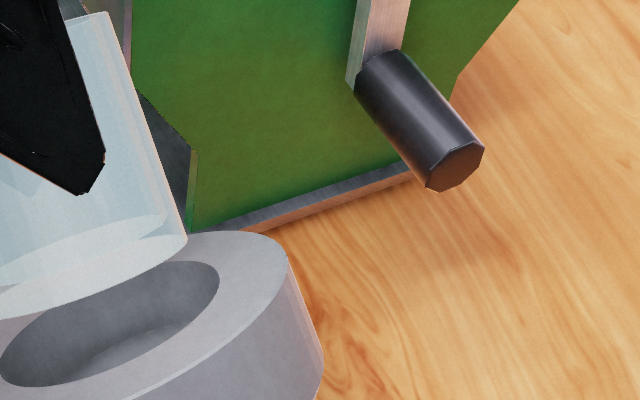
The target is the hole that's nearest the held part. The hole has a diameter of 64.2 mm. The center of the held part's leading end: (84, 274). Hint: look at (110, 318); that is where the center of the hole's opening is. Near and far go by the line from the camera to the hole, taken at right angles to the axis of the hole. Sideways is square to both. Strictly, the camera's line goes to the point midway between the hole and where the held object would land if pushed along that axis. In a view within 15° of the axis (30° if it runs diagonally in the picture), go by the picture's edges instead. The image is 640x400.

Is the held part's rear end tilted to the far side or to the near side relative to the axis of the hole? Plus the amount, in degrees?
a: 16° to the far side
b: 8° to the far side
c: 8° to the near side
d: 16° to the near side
b

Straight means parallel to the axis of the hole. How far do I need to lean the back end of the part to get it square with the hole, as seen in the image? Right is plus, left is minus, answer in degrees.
-4°

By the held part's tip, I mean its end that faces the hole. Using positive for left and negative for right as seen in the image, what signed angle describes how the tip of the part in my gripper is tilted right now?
4°

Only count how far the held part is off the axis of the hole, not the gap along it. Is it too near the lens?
No

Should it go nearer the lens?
Yes
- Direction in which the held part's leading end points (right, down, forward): [0.30, 0.93, 0.18]
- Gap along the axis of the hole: 12.8 mm
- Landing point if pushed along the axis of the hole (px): (102, 314)
